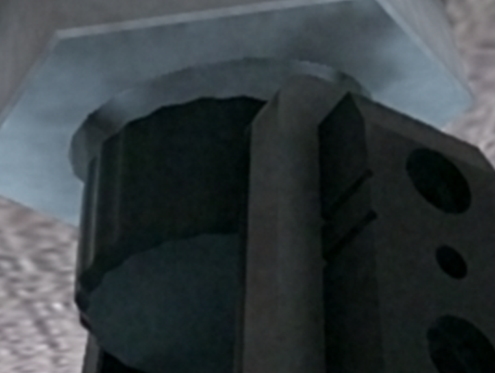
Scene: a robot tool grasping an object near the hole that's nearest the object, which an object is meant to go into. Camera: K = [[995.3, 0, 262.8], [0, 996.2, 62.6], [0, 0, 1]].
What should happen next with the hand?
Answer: Swing the object's rear end 7° to the right and 14° further from the camera, pivoting on its leading end. Then push it straight in.
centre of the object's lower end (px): [229, 194]
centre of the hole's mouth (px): [224, 142]
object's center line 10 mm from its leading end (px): [230, 272]
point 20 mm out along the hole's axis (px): [254, 314]
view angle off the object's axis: 52°
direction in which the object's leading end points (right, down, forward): [-0.04, -0.70, 0.71]
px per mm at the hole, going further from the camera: 4.0
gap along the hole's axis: 6.3 mm
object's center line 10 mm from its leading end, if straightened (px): [243, 281]
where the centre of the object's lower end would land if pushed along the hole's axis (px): [220, 143]
